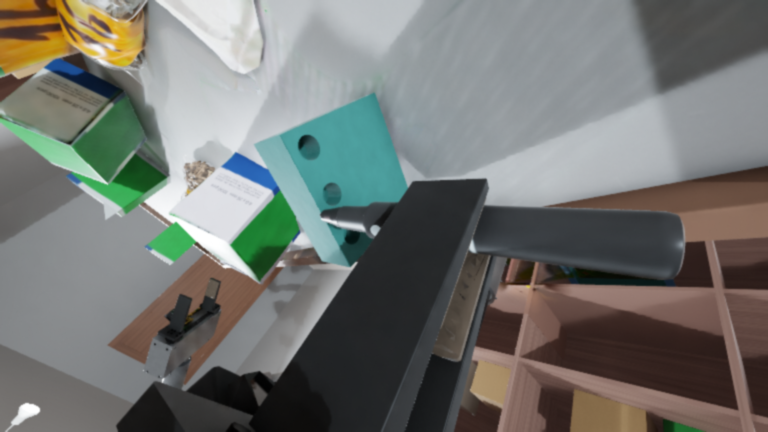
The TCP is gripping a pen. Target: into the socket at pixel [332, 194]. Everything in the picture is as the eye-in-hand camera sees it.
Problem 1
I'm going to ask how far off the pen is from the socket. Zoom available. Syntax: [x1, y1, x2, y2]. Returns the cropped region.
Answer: [240, 160, 360, 280]
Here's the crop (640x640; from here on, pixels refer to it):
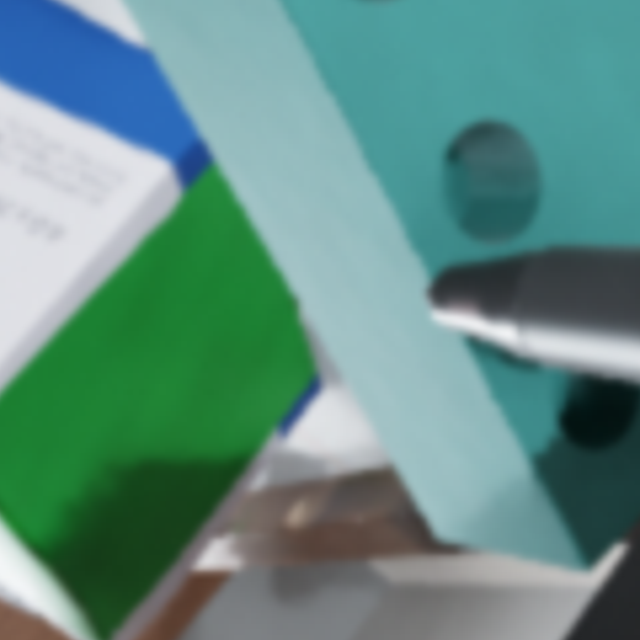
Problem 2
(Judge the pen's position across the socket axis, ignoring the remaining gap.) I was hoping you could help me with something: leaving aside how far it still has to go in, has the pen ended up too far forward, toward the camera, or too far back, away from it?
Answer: forward
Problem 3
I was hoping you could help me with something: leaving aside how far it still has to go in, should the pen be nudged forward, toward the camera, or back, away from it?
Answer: back
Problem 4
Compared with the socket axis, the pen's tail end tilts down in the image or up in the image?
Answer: down
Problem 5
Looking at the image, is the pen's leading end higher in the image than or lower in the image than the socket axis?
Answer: lower
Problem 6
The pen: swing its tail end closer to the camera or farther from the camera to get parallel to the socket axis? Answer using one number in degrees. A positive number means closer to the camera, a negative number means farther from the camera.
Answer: 4
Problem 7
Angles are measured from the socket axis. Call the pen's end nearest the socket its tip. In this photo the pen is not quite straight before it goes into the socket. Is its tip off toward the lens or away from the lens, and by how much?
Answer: Toward the lens, 4°
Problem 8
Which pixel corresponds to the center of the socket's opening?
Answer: (493, 182)
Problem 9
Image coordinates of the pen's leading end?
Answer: (431, 294)
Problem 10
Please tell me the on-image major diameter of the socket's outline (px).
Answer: 124 px
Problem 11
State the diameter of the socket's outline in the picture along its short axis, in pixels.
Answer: 99 px
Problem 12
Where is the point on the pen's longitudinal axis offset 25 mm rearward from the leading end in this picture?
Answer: (622, 311)
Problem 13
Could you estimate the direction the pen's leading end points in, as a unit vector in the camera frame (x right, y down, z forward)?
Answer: [-0.79, -0.06, 0.61]
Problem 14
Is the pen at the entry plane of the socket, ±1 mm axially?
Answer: yes
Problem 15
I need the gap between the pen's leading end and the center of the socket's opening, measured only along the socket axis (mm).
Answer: 0.5 mm
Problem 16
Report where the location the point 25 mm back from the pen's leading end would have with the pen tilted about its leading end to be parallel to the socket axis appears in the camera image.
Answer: (608, 301)
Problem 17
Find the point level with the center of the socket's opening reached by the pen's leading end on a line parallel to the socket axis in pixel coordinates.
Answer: (428, 294)
